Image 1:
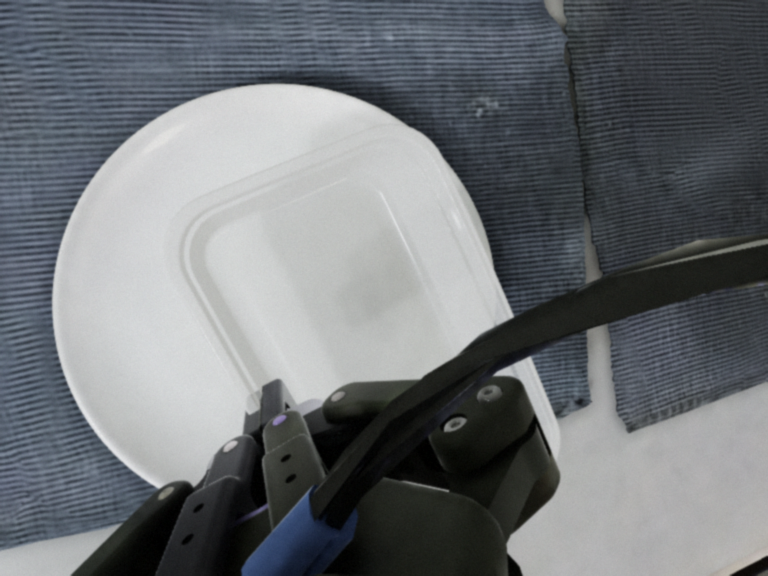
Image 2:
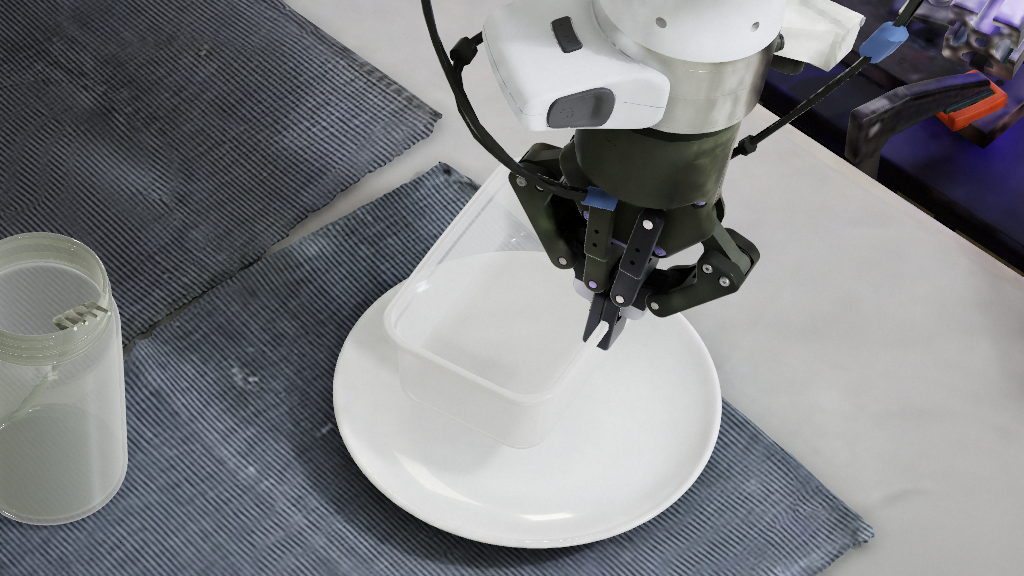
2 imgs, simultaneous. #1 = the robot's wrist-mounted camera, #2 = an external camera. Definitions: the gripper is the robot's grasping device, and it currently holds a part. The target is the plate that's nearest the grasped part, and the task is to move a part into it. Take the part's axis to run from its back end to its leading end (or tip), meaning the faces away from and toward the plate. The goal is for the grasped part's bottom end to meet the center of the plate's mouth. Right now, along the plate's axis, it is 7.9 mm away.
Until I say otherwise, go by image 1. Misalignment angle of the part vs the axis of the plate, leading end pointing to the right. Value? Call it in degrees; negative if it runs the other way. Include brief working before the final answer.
Leading end at (355, 336)
50 mm back along its center line: (389, 363)
If it were straight, that would be at (386, 360)
The difference has a component of 3.1 px to the right
At about 2.72 px/mm, that's 3.1 / 2.72 = 1.1 mm
Its back end leans asin(1.1 / 50) = 1° that way, so its leading end points to the left
Answer: -1
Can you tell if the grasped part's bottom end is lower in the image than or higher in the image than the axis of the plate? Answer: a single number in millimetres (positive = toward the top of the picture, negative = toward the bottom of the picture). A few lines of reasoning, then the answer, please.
Leading end at (355, 336), plate at (299, 306)
Gap along the axis ≈ 7.9 mm
Pushed straight in, it lands at (351, 333)
Its miss has a component of 29.8 px toward the bottom of the picture
Scale that way ≈ 2.16 px/mm
Offset = 29.8 / 2.16 = 13.8 mm
Answer: -13.8
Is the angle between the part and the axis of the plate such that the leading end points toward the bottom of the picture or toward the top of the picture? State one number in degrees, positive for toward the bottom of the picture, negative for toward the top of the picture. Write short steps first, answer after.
Leading end at (355, 336)
50 mm back along its center line: (389, 363)
If it were straight, that would be at (386, 360)
The difference has a component of 2.8 px toward the bottom of the picture
At about 2.79 px/mm, that's 2.8 / 2.79 = 1.0 mm
Its back end leans asin(1.0 / 50) = 1° that way, so its leading end points toward the top of the picture
Answer: -1
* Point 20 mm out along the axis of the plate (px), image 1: (304, 311)
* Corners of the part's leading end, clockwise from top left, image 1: (196, 243), (366, 161), (483, 412), (344, 502)
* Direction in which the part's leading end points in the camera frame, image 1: [-0.30, -0.09, 0.95]
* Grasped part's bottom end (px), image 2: (523, 343)
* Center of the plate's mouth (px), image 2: (527, 394)
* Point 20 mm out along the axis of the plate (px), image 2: (529, 368)
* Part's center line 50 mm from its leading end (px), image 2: (529, 274)
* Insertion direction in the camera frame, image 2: [-0.05, 0.68, 0.74]
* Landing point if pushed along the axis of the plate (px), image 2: (522, 353)
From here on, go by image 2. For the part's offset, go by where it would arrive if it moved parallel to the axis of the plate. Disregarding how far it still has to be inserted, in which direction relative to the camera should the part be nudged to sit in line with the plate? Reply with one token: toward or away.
toward
